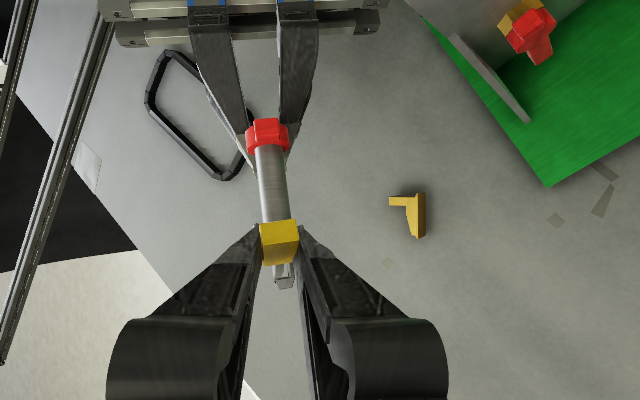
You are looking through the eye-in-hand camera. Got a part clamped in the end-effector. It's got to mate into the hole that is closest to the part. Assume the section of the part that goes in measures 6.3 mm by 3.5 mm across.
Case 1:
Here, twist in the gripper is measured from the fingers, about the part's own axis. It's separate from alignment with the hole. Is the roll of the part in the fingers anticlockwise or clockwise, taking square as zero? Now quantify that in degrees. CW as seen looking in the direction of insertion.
10 degrees anticlockwise
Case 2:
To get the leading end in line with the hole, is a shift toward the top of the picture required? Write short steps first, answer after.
Leading end at (277,273), hole at (282,265)
Gap along the axis ≈ 4.0 mm
Pushed straight in, it lands at (277,274)
Its miss has a component of 8.7 px toward the bottom of the picture
Scale that way ≈ 2.35 px/mm
Offset = 8.7 / 2.35 = 3.7 mm
Answer: yes
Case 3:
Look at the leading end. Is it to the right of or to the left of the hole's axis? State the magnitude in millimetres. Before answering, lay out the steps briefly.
Leading end at (277,273), hole at (282,265)
Gap along the axis ≈ 4.0 mm
Pushed straight in, it lands at (277,274)
Its miss has a component of 5.7 px to the left
Scale that way ≈ 2.33 px/mm
Offset = 5.7 / 2.33 = 2.4 mm
Answer: 2.4 mm left
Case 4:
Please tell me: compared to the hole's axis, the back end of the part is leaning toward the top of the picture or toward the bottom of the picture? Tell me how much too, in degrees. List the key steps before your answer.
Leading end at (277,273)
30 mm back along its center line: (278,250)
If it were straight, that would be at (278,268)
The difference has a component of 18.7 px toward the top of the picture
At about 2.83 px/mm, that's 18.7 / 2.83 = 6.6 mm
Its back end leans asin(6.6 / 30) = 13° that way, so its leading end points toward the bottom of the picture
Answer: 13 degrees up
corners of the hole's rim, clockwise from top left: (276,254), (286,253), (289,276), (279,278)
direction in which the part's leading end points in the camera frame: [-0.10, 0.44, 0.89]
